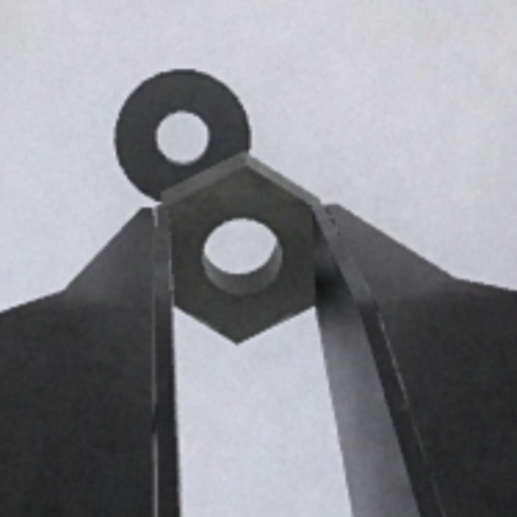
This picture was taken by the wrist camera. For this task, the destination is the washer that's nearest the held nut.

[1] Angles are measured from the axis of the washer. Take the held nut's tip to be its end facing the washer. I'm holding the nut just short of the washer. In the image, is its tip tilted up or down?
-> Up
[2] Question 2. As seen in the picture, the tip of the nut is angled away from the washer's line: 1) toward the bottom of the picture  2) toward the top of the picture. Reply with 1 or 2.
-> 2
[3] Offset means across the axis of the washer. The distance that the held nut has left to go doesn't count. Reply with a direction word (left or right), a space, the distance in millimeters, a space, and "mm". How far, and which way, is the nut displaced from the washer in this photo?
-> right 5.1 mm
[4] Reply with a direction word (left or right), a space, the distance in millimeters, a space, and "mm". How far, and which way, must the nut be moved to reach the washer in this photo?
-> left 5.1 mm
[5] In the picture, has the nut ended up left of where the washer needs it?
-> No
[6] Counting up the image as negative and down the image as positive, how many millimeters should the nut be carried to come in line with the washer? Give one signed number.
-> -8.2 mm
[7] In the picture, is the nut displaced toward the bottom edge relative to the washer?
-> Yes
